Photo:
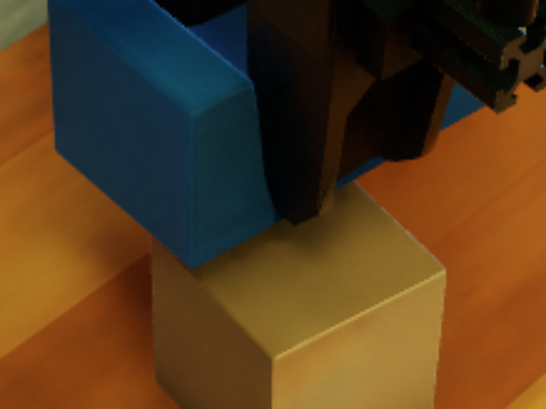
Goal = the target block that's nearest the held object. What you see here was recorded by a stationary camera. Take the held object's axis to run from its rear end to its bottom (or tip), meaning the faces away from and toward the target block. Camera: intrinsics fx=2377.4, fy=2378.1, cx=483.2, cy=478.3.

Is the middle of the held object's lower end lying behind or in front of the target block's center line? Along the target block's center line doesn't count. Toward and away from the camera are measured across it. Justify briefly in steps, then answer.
Bottom at (289, 122), target block at (298, 249)
Gap along the axis ≈ 2.8 mm
Pushed straight on, it lands at (289, 137)
Its miss has a component of 111.8 px away from the viewer
Scale that way ≈ 4.99 px/mm
Offset = 111.8 / 4.99 = 22.4 mm
=> behind
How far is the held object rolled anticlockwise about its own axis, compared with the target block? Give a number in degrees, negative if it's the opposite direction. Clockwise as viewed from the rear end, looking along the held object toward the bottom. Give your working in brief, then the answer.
Across its bottom, its midline runs from (120, 212) to (444, 39)
Matched to the target block, that would run from (108, 201) to (456, 49)
So it's rolled about 5° anticlockwise
=> 5
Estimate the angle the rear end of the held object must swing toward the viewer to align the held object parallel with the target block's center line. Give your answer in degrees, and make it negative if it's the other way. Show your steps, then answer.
If it were straight, the held object would be seen about 48° from end-on
It's seen about 49° from end-on
Its rear end leans 49 - 48 = 1° away from the viewer, so its bottom points toward the viewer
=> 1
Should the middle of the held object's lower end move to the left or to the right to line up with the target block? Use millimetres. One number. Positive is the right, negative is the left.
1.8
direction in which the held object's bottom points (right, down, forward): [-0.10, 0.65, 0.76]
